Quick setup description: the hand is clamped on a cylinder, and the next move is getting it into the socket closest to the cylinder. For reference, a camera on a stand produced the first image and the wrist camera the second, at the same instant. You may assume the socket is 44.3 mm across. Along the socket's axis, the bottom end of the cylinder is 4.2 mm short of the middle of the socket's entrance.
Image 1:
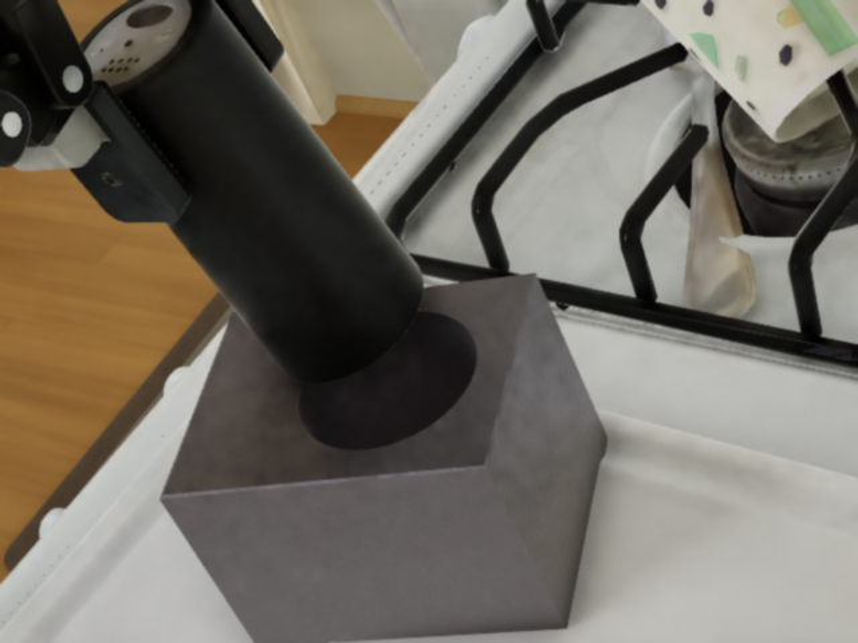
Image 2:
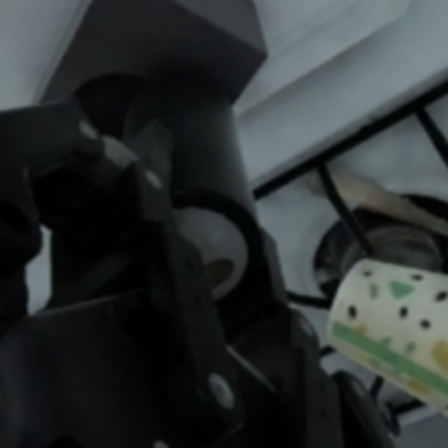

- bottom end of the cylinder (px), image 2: (180, 130)
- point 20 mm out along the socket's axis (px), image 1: (355, 317)
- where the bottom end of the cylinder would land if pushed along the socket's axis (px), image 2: (180, 124)
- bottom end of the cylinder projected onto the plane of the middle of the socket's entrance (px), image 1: (356, 329)
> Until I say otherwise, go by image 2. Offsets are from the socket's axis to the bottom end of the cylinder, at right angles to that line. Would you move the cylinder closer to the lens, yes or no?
No
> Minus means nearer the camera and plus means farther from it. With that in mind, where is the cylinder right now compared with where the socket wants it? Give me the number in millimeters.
-3.0 mm
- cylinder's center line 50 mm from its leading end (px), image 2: (182, 187)
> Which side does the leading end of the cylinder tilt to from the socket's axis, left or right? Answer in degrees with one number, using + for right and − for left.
0
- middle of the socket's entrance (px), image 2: (120, 128)
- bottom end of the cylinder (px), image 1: (349, 317)
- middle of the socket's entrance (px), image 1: (387, 378)
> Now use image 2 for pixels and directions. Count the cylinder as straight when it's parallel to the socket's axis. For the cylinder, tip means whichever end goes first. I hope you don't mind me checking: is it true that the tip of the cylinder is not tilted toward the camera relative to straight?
Yes
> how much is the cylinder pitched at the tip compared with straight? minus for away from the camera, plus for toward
-8°
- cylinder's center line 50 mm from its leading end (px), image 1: (238, 175)
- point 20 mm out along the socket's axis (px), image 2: (117, 155)
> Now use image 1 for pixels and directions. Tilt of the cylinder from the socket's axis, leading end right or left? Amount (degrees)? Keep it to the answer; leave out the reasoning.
right, 8°
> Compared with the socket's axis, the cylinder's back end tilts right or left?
left
